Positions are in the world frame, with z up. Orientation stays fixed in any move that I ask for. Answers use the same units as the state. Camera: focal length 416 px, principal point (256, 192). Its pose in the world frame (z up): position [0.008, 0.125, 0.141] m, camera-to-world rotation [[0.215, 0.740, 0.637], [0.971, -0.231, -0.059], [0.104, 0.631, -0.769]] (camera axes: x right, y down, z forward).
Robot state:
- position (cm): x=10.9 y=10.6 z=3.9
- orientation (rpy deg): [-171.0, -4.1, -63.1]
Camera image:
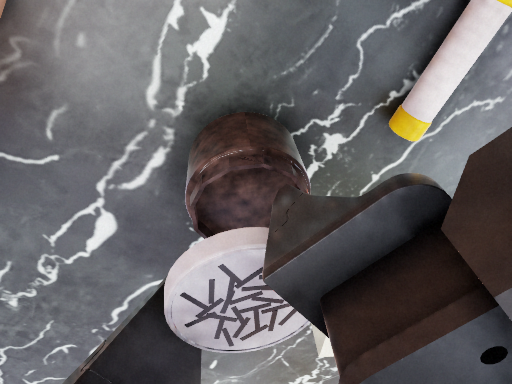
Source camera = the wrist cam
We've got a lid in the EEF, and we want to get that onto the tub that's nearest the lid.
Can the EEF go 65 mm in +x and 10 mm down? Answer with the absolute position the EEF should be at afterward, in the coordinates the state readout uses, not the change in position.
x=17.4 y=10.6 z=2.9

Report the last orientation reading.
[-171.0, -4.1, -63.1]
